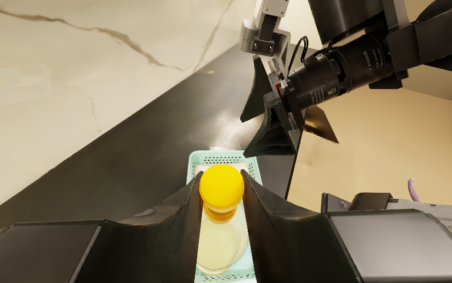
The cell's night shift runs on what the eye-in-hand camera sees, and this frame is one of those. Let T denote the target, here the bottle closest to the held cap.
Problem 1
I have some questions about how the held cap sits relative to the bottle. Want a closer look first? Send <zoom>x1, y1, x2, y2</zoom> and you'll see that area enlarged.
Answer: <zoom>190, 130, 290, 230</zoom>
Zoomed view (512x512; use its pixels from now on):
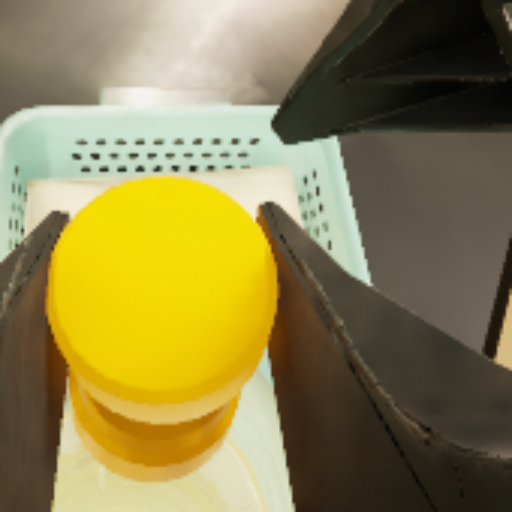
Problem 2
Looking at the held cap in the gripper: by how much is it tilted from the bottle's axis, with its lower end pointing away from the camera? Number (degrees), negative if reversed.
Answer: 9
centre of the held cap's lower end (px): (164, 310)
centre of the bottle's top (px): (158, 357)
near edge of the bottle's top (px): (145, 440)
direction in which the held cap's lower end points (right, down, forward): [0.01, 0.55, 0.84]
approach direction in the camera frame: [-0.08, 0.66, 0.74]
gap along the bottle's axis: 0.0190 m
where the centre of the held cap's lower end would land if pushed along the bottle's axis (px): (157, 359)
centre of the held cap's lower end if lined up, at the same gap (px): (165, 309)
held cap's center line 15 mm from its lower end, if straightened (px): (171, 263)
